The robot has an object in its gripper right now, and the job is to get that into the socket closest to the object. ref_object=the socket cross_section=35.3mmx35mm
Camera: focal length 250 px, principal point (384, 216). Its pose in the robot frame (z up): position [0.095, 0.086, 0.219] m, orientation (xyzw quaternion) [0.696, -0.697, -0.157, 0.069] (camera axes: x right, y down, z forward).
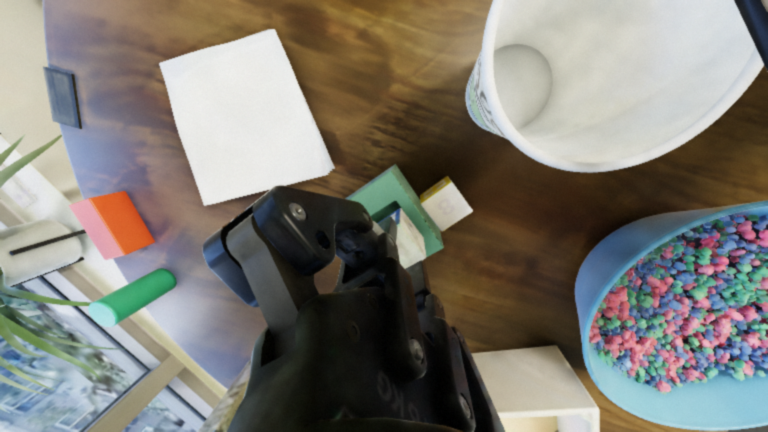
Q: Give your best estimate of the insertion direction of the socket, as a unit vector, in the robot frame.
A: [0.00, 0.00, -1.00]
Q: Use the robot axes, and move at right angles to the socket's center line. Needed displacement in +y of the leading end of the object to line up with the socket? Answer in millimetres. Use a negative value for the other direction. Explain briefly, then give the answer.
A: Move right ≈ -5.3 mm, along [-0.22, -0.97, 0.00]
Move away from the camera ≈ 0.2 mm, along [-0.97, 0.22, 0.00]
y: -5.3 × -0.97 + 0.2 × 0.22 = 5.2 mm
Answer: 5.2
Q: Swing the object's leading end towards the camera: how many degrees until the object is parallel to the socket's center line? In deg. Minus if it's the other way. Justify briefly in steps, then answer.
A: If it were straight, the object would be seen about 23° from end-on
It's seen about 24° from end-on
Its back end leans 24 - 23 = 1° away from the camera, so its leading end points towards the camera
Answer: -1
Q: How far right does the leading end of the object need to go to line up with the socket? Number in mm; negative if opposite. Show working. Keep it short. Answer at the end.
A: Leading end at (396, 232), socket at (389, 230)
Gap along the axis ≈ 3.2 mm
Pushed straight in, it lands at (396, 231)
Its miss has a component of 6.9 px right
Scale that way ≈ 1.3 px/mm
Offset = 6.9 / 1.3 = 5.3 mm
Answer: -5.3
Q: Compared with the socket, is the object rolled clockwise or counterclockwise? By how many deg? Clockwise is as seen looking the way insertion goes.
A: Counterclockwise, 2 degrees
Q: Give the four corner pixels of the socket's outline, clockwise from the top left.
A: (358, 223), (395, 199), (421, 236), (384, 258)
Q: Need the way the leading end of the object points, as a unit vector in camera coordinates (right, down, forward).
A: [0.09, -0.34, 0.94]
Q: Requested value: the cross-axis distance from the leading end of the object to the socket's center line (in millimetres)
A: 5.3 mm
